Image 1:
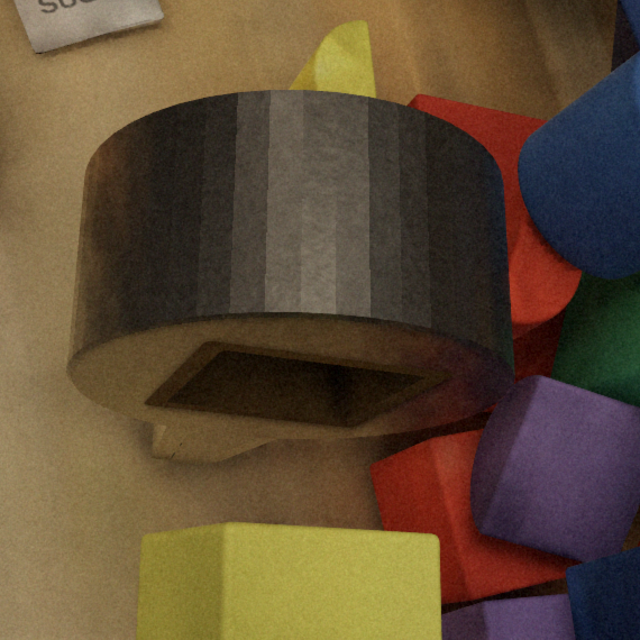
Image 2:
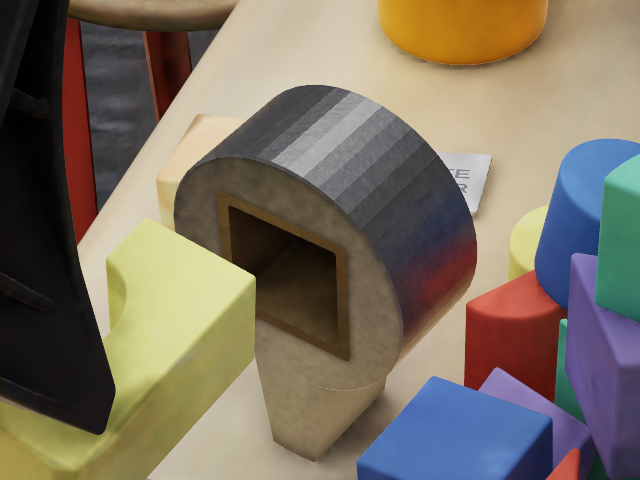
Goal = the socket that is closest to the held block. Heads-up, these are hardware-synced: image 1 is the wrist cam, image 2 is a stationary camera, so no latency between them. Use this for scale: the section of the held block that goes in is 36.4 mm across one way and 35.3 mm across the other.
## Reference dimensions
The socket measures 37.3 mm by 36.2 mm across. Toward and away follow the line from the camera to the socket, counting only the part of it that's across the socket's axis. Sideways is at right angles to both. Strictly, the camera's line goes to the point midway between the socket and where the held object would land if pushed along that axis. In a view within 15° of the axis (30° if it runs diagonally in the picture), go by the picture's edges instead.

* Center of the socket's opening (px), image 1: (289, 390)
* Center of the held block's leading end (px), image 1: (284, 533)
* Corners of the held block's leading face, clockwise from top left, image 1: (139, 533), (227, 519), (442, 532), (327, 543)
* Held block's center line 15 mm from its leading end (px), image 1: (283, 630)
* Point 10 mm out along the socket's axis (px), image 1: (288, 443)
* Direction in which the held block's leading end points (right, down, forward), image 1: [0.02, -0.96, 0.27]
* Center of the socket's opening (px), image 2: (283, 276)
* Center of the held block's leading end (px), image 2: (202, 287)
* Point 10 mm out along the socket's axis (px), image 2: (262, 296)
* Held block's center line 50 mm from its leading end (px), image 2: (86, 408)
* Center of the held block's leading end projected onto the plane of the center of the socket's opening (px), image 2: (264, 230)
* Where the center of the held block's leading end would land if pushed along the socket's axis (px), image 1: (287, 365)

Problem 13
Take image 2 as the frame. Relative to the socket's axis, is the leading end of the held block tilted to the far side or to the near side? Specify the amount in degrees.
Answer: Near side, 2°

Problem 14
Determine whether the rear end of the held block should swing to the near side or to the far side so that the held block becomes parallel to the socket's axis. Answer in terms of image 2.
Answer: Near side

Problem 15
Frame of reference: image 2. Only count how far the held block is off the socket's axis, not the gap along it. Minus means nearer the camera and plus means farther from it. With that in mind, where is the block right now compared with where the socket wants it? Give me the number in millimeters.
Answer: -8 mm

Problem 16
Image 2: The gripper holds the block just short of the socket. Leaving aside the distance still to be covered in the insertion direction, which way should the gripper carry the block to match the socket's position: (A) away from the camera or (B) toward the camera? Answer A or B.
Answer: A

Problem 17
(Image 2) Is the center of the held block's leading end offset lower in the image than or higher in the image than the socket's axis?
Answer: Higher

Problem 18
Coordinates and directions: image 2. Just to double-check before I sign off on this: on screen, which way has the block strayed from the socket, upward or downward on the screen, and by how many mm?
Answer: Upward, 13 mm

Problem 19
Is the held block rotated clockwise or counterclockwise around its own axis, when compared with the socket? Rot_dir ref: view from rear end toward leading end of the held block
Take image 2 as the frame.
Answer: Clockwise

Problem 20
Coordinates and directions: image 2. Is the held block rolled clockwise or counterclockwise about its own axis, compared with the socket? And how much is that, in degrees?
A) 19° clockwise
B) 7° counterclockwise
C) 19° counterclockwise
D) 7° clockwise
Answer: D

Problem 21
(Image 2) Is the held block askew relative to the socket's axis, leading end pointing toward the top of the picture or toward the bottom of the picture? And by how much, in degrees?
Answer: Up, 3°

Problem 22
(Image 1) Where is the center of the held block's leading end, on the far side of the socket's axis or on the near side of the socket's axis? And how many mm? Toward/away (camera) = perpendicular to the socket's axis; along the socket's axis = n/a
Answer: Near side, 15 mm

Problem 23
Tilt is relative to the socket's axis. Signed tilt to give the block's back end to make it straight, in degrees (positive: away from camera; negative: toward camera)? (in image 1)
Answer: -4°

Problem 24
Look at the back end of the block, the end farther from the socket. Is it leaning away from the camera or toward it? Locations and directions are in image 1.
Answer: Away
